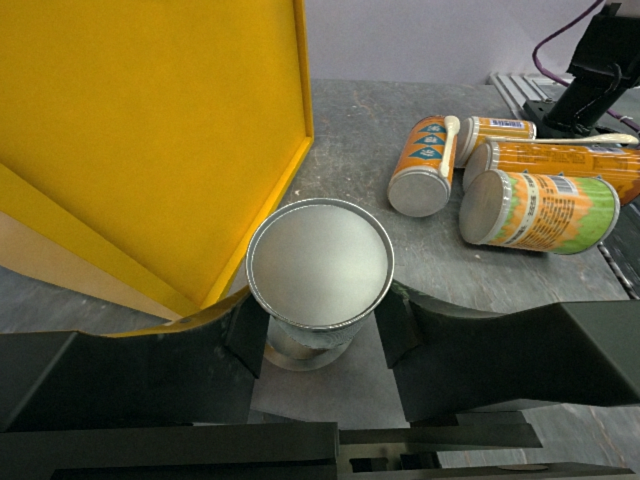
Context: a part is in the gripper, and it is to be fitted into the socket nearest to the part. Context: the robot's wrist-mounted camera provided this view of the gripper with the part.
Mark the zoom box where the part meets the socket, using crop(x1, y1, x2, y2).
crop(180, 200, 410, 430)
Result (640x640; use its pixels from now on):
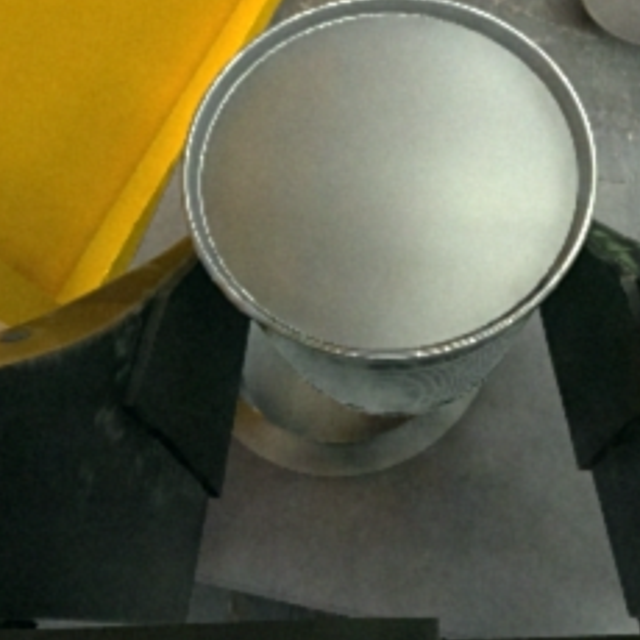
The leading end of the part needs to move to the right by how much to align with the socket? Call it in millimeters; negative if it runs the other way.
-14.3
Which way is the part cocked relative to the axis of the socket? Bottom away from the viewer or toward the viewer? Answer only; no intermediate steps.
Away
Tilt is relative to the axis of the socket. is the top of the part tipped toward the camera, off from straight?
yes
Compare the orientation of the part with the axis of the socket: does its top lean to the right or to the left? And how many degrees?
0 degrees
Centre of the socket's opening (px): (344, 299)
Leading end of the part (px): (394, 270)
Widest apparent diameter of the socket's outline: 261 px
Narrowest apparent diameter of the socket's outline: 244 px
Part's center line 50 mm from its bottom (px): (389, 182)
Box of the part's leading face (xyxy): [264, 157, 525, 415]
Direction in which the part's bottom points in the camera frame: [0.02, 0.55, 0.83]
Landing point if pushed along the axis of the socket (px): (396, 297)
